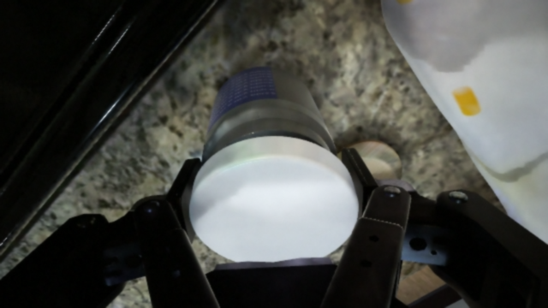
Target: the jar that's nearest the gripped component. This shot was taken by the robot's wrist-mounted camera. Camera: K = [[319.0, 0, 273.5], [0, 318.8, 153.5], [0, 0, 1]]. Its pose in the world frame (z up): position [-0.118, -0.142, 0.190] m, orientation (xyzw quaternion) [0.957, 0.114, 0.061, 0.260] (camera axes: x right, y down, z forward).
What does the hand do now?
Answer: Tilt the gripped component's back end 3.2° to the right and 7.8° toward the viewer, pivoting on its leading end. Then guide it straight on.
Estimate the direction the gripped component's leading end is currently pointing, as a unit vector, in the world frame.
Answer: [0.01, 0.15, -0.99]
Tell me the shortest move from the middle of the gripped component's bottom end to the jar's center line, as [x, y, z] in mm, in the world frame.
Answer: [-0.3, 0.3, 0.0]
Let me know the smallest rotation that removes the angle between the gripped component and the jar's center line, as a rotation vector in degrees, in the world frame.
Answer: [-8, 1, 0]
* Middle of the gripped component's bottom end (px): x=273, y=200
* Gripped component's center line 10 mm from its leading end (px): x=274, y=219
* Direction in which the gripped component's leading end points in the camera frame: [-0.01, -0.63, 0.78]
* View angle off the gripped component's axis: 47.2°
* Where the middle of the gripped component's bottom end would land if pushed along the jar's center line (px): x=272, y=192
